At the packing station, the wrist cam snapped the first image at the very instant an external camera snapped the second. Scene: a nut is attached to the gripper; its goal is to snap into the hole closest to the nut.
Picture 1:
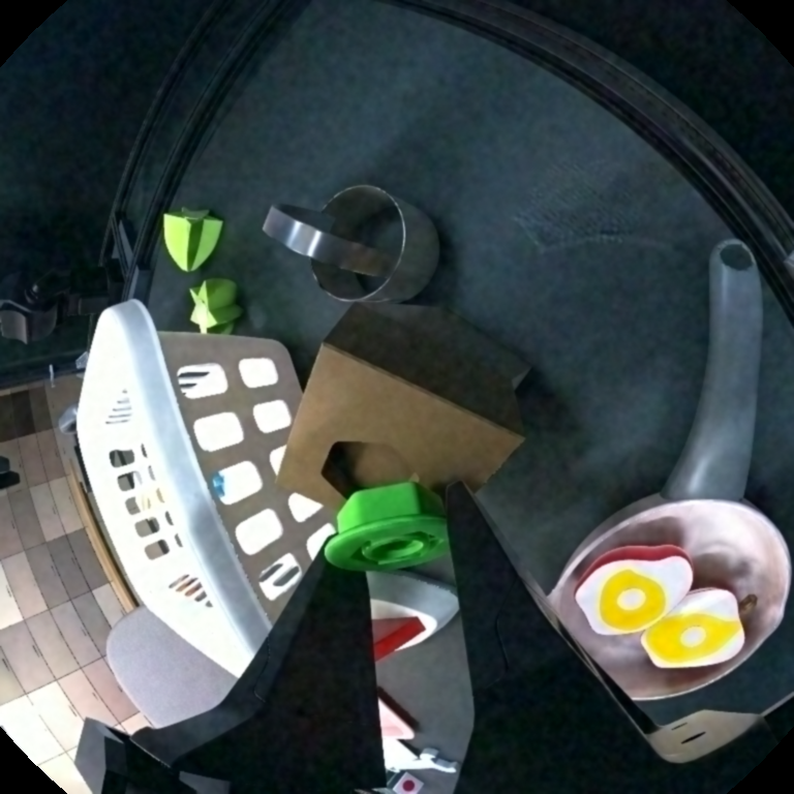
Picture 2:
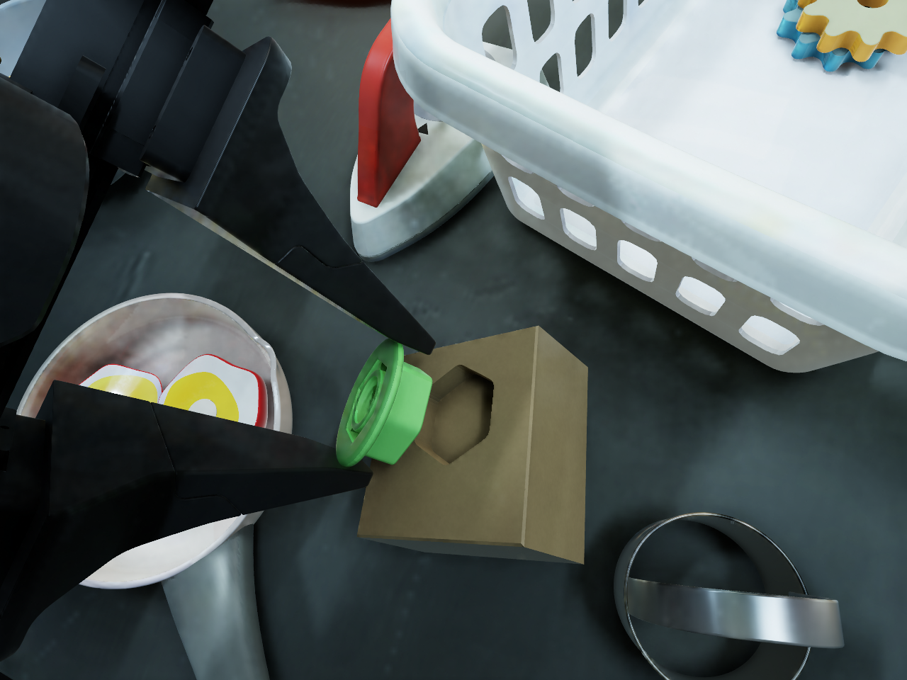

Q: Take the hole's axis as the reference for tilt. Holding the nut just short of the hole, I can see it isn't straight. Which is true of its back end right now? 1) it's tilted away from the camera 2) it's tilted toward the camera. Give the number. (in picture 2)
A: 1
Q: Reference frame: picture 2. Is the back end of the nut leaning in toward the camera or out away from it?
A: away
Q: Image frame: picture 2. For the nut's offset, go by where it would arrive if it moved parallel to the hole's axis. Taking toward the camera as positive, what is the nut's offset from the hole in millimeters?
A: -5 mm
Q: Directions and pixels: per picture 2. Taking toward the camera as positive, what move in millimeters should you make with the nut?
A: 5 mm
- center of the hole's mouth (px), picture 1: [368, 476]
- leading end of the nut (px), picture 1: [388, 506]
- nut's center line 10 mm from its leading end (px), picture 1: [395, 542]
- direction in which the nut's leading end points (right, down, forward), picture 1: [-0.17, -0.72, 0.67]
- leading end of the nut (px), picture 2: [407, 415]
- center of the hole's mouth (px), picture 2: [452, 412]
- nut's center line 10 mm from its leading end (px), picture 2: [372, 401]
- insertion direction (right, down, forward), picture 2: [0.61, 0.41, 0.68]
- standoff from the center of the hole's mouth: 10 mm
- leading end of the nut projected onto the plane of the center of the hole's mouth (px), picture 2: [432, 427]
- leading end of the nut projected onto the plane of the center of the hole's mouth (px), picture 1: [394, 478]
